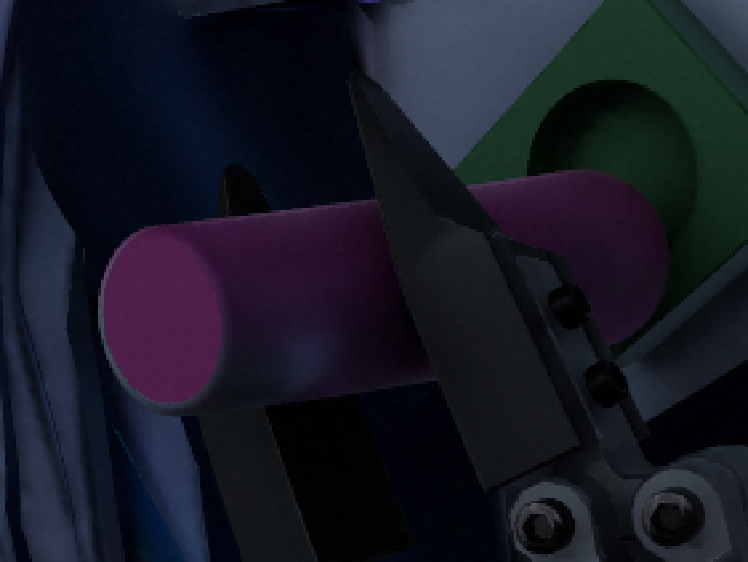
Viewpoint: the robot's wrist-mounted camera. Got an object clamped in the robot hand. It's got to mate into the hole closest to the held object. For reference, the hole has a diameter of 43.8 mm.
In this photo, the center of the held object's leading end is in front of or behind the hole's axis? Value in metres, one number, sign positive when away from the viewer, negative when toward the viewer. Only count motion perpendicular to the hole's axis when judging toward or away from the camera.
+0.0043
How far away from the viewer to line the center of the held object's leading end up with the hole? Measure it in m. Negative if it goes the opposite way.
-0.0043
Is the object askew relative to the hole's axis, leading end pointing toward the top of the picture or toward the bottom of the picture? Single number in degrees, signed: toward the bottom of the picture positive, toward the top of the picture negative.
+1
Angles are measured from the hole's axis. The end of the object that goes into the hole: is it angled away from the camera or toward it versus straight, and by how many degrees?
Away from the camera, 12°
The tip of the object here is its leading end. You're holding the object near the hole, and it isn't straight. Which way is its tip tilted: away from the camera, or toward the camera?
away
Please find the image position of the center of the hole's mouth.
x=608, y=176
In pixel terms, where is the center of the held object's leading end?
x=581, y=259
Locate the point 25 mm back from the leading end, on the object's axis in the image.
x=540, y=267
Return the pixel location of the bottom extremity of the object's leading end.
x=590, y=349
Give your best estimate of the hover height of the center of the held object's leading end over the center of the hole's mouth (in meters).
0.0085
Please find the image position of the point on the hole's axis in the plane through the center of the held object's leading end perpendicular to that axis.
x=589, y=177
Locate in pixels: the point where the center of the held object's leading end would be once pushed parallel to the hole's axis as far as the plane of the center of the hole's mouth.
x=600, y=256
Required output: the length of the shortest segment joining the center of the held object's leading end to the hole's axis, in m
0.0181
